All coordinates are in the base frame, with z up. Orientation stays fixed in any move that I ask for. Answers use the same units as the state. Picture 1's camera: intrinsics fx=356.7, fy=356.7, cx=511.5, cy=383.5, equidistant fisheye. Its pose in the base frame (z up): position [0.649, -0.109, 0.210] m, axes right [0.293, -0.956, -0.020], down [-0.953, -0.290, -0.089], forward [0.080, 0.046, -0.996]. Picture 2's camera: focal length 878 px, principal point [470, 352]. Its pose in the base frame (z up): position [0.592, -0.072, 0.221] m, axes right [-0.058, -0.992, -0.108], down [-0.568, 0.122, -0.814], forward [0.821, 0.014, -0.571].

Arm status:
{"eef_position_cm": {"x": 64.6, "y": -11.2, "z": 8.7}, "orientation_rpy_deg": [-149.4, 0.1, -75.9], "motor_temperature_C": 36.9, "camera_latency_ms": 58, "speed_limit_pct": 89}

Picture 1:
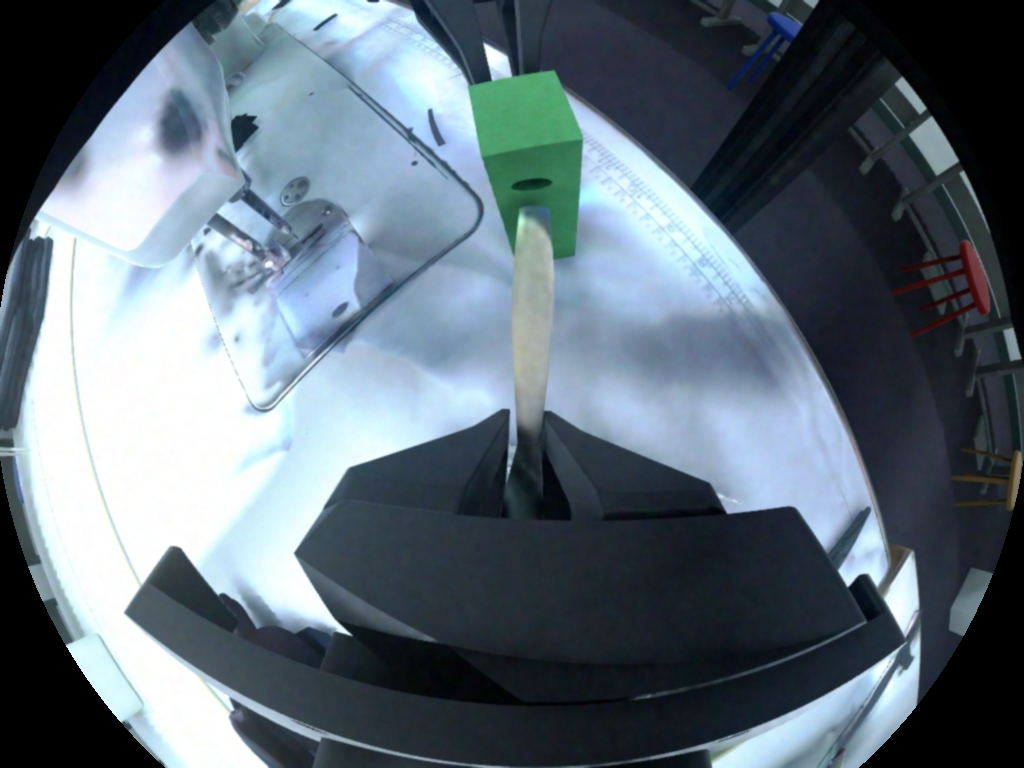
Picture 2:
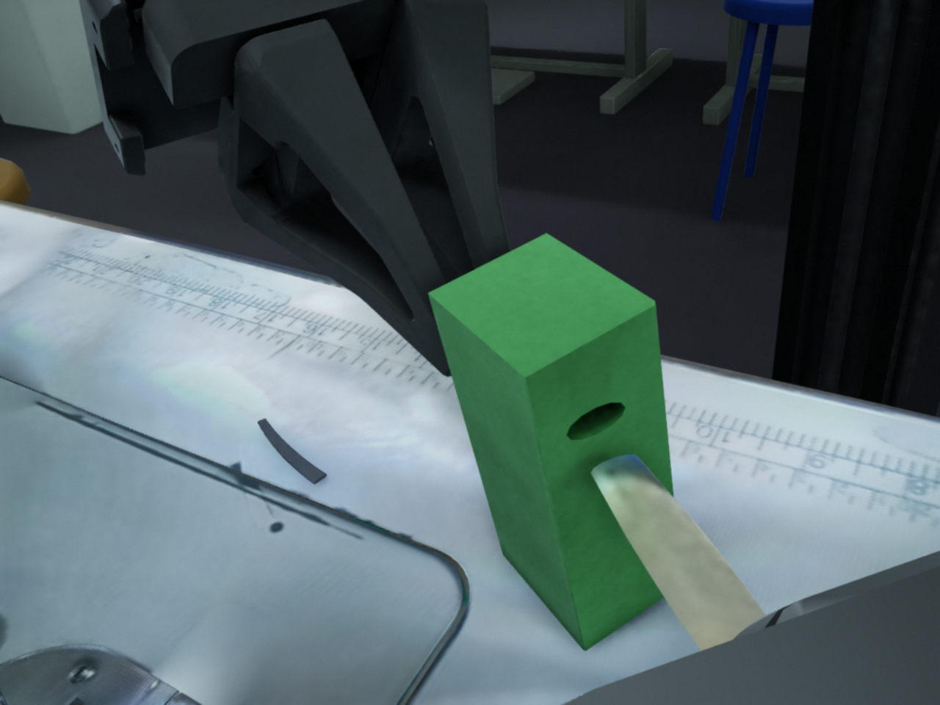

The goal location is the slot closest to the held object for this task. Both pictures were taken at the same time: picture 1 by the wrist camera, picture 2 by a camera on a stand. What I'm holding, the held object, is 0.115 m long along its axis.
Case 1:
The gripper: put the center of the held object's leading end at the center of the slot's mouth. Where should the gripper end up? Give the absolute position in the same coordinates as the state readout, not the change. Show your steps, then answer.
Now at {"x": 64.6, "y": -11.2, "z": 8.7}
Move by {"x": 0.5, "y": 0.2, "z": 0.7}
x: 64.6 + 0.5 = 65.1
y: -11.2 + 0.2 = -11.0
z: 8.7 + 0.7 = 9.4
=> {"x": 65.1, "y": -11.0, "z": 9.4}
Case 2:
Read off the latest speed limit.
89%
